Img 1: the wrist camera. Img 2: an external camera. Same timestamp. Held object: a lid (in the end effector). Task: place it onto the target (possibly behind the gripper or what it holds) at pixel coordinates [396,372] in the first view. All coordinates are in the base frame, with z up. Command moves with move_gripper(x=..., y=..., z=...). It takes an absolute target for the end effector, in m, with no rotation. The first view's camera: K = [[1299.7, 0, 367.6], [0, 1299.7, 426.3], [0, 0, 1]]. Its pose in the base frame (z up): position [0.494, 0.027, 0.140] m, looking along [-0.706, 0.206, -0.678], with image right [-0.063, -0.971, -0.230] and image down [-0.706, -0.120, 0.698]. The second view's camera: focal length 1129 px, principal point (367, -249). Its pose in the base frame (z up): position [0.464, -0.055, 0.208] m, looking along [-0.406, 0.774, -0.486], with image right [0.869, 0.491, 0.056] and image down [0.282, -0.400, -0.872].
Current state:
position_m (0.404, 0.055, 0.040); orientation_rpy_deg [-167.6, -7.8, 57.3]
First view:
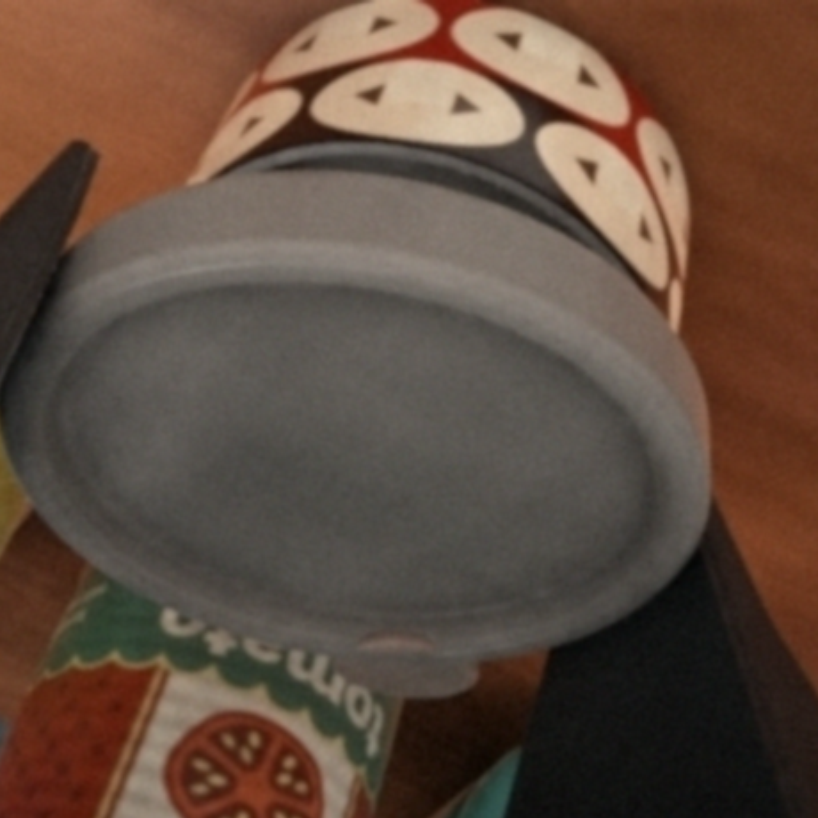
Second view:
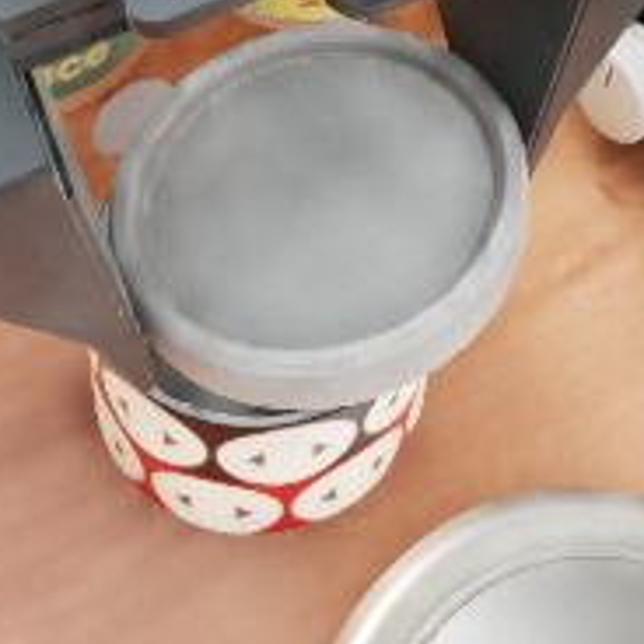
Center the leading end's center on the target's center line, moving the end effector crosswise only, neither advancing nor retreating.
move_gripper(x=0.392, y=0.056, z=0.040)
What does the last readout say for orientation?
[-167.6, -7.8, 57.3]
